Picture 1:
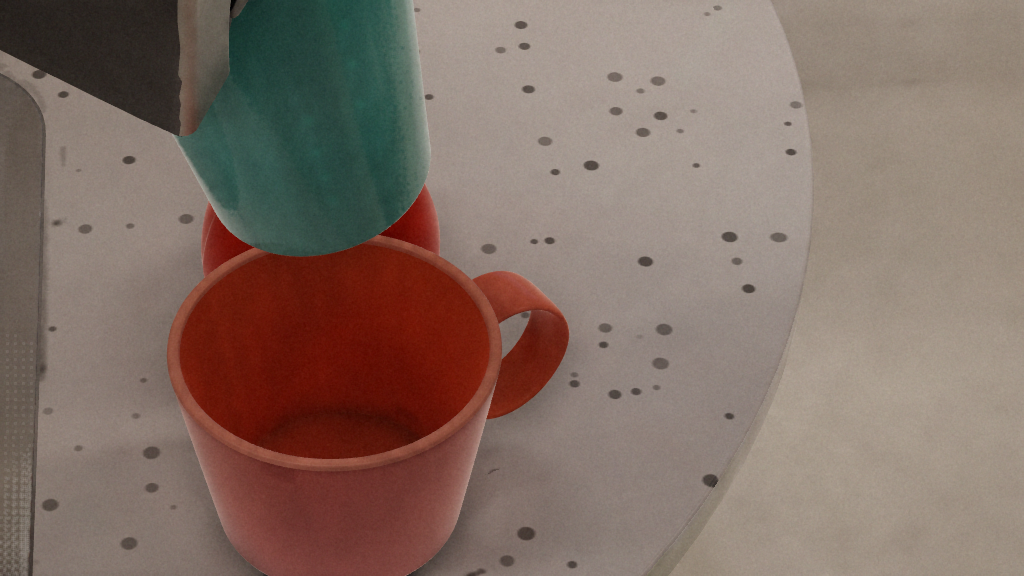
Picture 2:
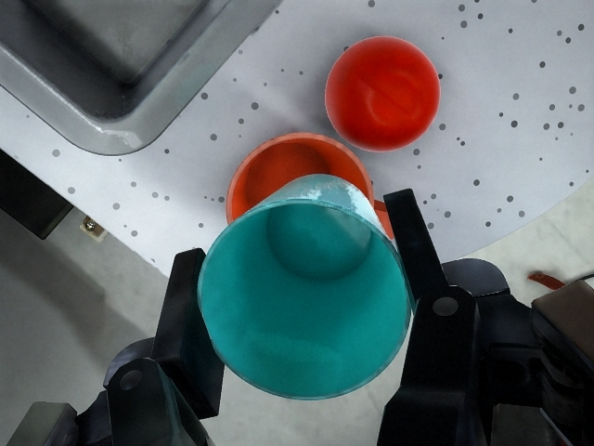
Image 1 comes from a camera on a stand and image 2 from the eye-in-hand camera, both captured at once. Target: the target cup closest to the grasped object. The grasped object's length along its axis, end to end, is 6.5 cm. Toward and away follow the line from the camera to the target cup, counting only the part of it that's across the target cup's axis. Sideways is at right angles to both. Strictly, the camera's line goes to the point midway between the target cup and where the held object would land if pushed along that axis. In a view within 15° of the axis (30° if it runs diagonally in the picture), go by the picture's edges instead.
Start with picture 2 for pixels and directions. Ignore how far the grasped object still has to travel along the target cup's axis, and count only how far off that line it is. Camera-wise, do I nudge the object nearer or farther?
farther

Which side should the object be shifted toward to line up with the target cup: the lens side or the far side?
the far side

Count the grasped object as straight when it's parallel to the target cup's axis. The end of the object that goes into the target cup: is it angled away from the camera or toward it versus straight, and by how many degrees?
Away from the camera, 8°

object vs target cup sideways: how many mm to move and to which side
1.9 mm, left

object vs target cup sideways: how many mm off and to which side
1.9 mm, right

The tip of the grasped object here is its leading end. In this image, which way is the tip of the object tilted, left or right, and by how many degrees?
Right, 11 degrees
